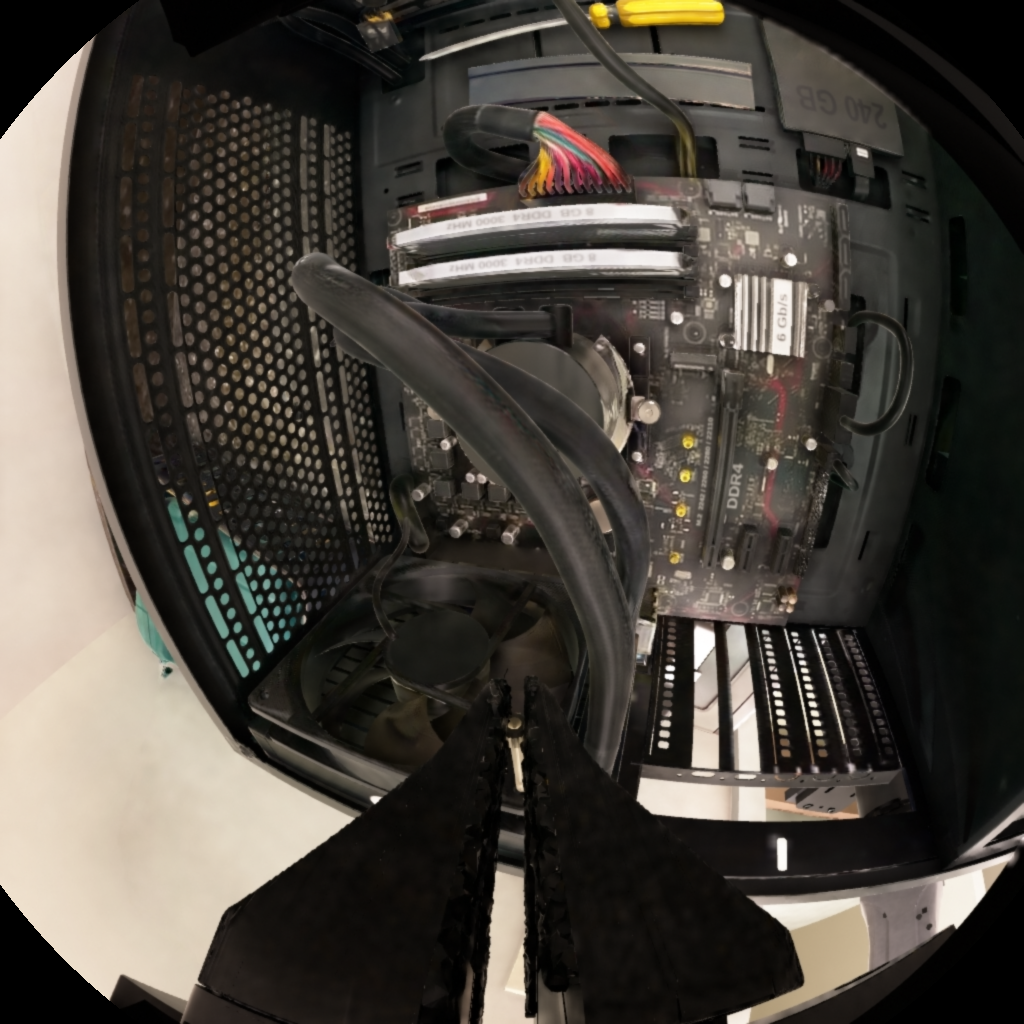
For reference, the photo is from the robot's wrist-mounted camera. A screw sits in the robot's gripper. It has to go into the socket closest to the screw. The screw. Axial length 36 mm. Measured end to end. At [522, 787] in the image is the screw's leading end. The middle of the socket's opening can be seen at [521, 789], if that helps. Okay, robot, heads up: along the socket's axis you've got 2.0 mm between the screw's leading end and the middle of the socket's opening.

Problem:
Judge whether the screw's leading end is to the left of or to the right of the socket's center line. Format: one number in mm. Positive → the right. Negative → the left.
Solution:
0

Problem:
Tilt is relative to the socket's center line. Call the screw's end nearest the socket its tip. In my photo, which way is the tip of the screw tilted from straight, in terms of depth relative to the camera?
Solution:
Away from the camera

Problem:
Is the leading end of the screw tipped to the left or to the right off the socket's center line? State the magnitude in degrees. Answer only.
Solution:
Right, 1.3°

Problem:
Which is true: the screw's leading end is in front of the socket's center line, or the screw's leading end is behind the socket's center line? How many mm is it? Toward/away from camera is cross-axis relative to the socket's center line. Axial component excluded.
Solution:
0 mm

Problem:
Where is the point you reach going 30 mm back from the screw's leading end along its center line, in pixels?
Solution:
[515, 736]

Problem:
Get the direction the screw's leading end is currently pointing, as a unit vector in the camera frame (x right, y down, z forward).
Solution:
[0.07, 0.88, 0.48]

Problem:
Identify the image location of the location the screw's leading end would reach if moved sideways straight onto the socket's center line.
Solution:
[520, 786]

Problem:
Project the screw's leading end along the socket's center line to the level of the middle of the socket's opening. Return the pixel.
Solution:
[522, 790]
